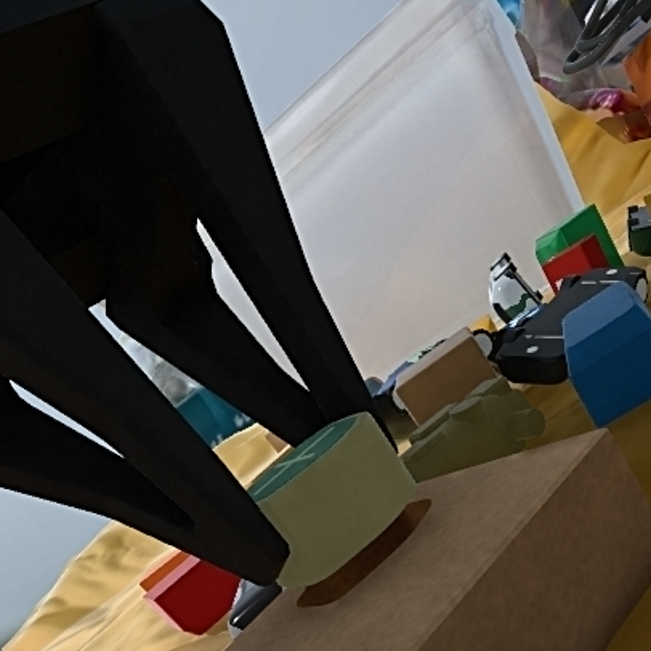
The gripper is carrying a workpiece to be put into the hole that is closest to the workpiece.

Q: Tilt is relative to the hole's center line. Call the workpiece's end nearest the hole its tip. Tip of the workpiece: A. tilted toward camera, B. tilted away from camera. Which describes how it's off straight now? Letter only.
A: B

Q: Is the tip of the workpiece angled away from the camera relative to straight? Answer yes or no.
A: yes

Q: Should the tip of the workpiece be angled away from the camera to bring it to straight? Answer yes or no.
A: no

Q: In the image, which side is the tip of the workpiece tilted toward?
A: Left

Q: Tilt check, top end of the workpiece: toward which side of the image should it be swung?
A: Left

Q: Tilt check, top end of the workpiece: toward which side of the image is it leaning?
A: Right
